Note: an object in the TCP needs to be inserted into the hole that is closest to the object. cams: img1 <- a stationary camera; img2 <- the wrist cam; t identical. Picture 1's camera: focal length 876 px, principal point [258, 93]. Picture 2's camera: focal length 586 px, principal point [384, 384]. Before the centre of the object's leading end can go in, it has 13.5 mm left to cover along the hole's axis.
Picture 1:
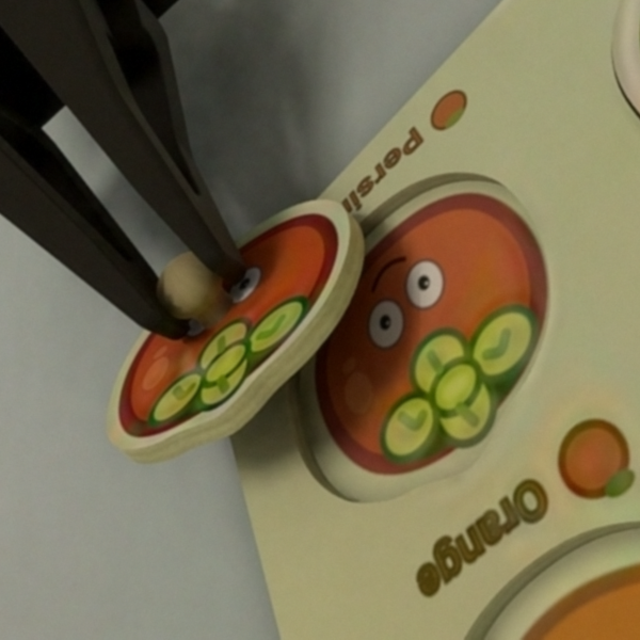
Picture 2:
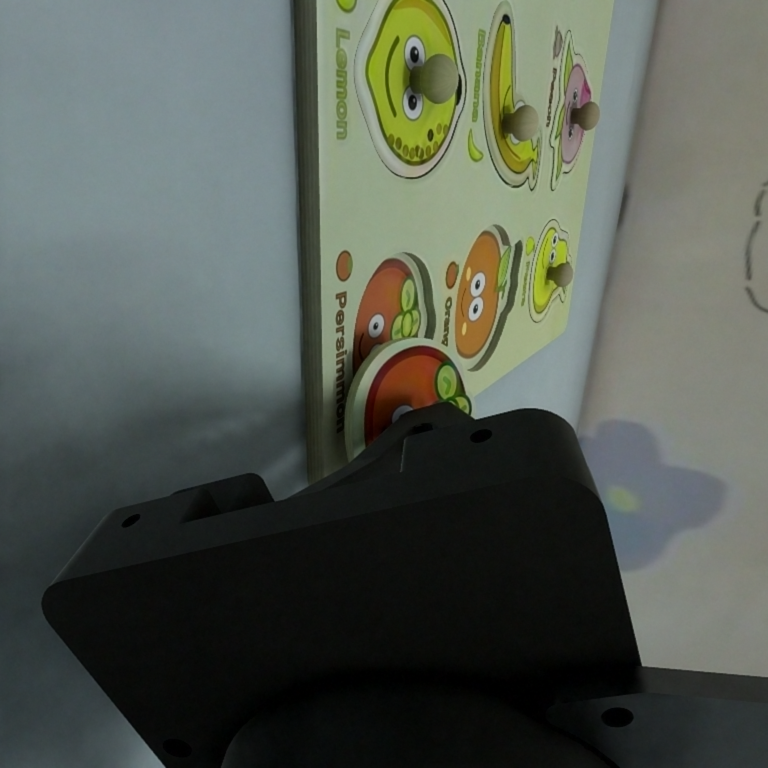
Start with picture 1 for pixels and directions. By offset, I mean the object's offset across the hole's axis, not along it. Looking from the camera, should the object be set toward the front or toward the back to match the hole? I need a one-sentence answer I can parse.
It should be set toward the front.

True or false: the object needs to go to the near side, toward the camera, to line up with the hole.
True

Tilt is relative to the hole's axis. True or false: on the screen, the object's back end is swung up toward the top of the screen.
True

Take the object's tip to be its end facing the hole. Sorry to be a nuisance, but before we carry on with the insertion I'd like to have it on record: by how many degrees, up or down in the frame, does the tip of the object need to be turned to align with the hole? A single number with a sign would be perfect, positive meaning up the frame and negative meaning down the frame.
+20°

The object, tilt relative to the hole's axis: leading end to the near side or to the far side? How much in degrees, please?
Near side, 10 degrees

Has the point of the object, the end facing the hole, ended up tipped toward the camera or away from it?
Toward the camera
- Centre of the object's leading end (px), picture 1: [239, 330]
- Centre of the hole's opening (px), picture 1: [401, 326]
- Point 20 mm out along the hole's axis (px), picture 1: [312, 286]
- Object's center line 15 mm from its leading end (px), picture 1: [180, 271]
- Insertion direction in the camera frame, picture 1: [0.74, 0.43, 0.51]
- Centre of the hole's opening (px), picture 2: [396, 340]
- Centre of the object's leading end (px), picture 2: [410, 424]
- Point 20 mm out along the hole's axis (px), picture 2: [452, 353]
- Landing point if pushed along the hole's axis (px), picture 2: [373, 412]
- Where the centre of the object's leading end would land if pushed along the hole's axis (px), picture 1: [297, 352]

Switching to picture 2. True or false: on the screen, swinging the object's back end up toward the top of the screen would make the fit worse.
True

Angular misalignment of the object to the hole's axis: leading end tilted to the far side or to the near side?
Far side

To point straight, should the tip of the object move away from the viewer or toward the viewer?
toward
